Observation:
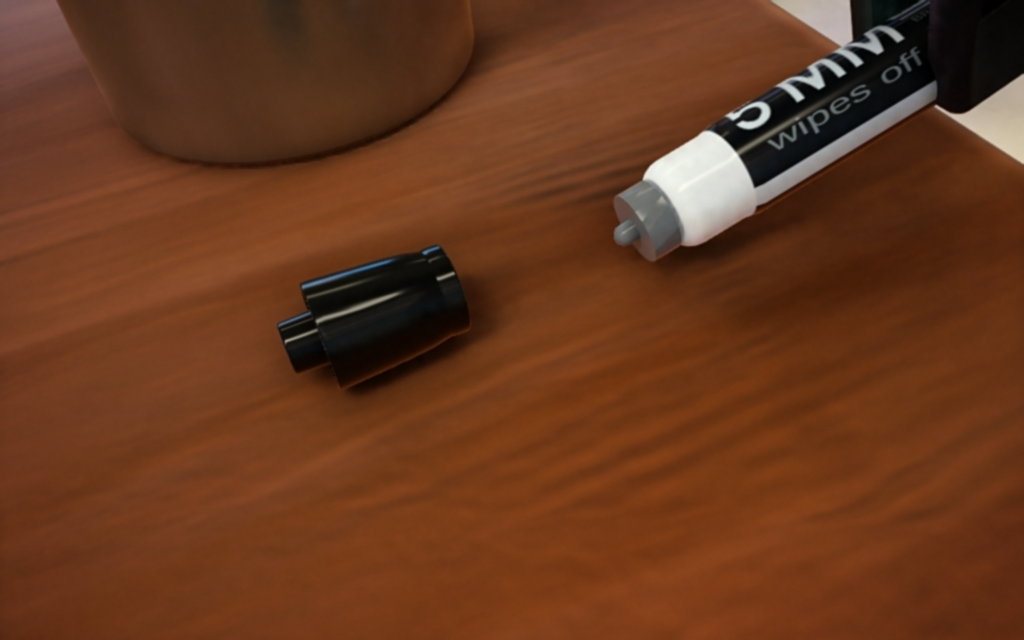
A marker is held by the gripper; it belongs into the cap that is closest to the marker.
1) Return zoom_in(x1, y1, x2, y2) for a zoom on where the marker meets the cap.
zoom_in(330, 0, 960, 630)
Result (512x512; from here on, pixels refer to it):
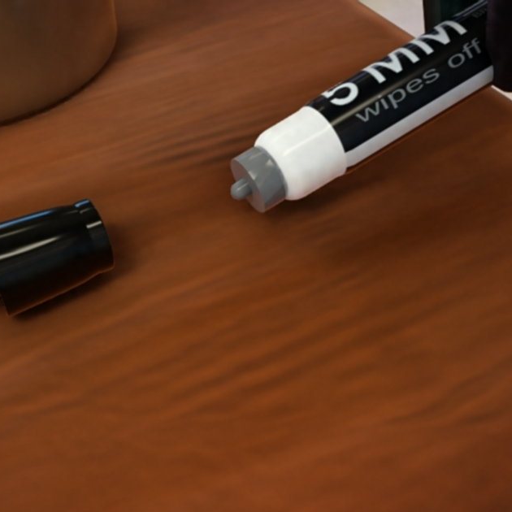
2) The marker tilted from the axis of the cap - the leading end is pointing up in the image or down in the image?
down
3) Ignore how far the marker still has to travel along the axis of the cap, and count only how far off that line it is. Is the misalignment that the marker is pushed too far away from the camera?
No
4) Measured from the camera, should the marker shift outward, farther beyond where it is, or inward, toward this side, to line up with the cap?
Outward
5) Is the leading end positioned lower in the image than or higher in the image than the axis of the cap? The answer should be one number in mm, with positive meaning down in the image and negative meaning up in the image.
2.3
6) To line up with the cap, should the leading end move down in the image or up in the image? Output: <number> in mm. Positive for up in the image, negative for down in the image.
2.3
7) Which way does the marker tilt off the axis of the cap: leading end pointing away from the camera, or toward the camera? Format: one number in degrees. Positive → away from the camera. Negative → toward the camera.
9
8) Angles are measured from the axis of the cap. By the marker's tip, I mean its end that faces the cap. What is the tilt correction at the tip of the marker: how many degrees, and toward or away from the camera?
9° toward the camera
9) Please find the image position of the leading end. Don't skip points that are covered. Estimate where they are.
(231, 195)
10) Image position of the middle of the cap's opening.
(99, 233)
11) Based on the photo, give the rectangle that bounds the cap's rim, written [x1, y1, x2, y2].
[86, 201, 113, 264]
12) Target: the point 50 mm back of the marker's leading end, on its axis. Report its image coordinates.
(425, 79)
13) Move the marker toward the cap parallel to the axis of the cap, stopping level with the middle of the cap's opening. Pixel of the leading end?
(105, 243)
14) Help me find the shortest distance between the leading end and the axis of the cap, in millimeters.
3.2 mm
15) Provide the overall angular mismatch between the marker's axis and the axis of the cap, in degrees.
14 deg
